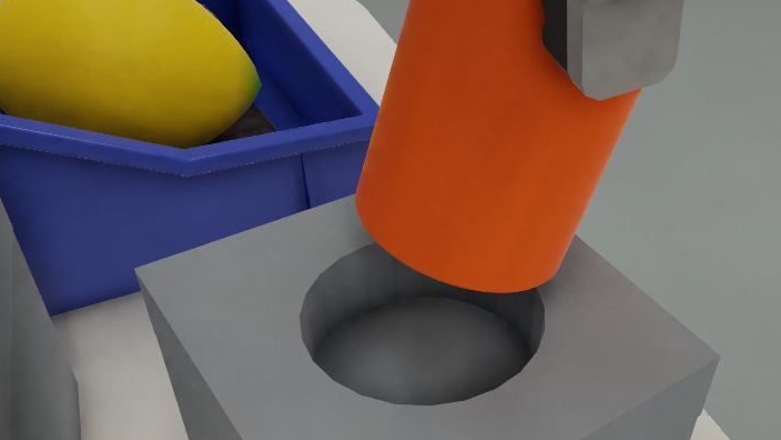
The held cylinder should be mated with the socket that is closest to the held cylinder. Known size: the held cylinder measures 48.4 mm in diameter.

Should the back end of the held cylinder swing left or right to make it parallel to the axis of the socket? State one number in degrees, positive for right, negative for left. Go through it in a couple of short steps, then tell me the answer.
Lower end at [460, 225]
50 mm back along its center line: [537, 17]
If it were straight, that would be at [467, 13]
The difference has a component of 72.6 px right
At about 5.25 px/mm, that's 72.6 / 5.25 = 13.8 mm
Its back end leans asin(13.8 / 50) = 16° that way, so its lower end points left
Final answer: -16

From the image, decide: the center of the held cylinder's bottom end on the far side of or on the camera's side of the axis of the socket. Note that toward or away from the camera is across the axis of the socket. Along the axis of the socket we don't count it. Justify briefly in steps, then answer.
Lower end at [460, 225], socket at [425, 311]
Gap along the axis ≈ 9.7 mm
Pushed straight in, it lands at [459, 258]
Its miss has a component of 53.7 px away from the camera
Scale that way ≈ 2.96 px/mm
Offset = 53.7 / 2.96 = 18.1 mm
Final answer: Far side

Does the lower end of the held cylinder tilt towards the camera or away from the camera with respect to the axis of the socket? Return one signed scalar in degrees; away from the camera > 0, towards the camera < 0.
-6

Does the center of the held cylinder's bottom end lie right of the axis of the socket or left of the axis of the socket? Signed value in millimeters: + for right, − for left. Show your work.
Lower end at [460, 225], socket at [425, 311]
Gap along the axis ≈ 9.7 mm
Pushed straight in, it lands at [459, 258]
Its miss has a component of 33.9 px right
Scale that way ≈ 4.46 px/mm
Offset = 33.9 / 4.46 = 7.6 mm
Final answer: 7.6

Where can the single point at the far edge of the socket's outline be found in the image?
[427, 235]

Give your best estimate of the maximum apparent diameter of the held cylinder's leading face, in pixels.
216 px

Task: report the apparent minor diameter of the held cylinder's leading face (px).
109 px

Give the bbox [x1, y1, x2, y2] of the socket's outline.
[300, 236, 545, 405]

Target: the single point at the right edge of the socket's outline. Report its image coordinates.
[545, 313]

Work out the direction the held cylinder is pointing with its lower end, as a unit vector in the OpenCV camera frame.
[-0.36, 0.76, 0.54]

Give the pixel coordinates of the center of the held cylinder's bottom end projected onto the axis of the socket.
[424, 278]
